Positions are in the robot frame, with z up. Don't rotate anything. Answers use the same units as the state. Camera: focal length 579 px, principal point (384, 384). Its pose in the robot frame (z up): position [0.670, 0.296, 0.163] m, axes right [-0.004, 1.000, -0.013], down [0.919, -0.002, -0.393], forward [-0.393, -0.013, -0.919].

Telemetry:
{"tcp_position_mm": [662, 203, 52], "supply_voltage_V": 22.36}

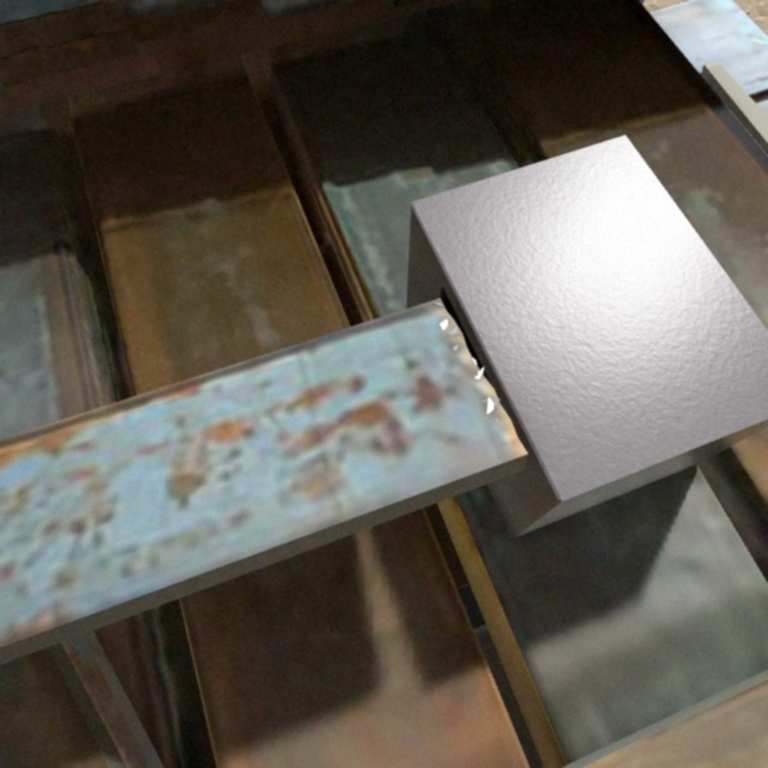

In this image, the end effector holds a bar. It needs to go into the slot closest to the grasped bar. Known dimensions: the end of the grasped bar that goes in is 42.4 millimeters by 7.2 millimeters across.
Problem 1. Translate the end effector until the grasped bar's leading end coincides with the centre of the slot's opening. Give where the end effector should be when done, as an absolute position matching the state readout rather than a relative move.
[654, 204, 39]
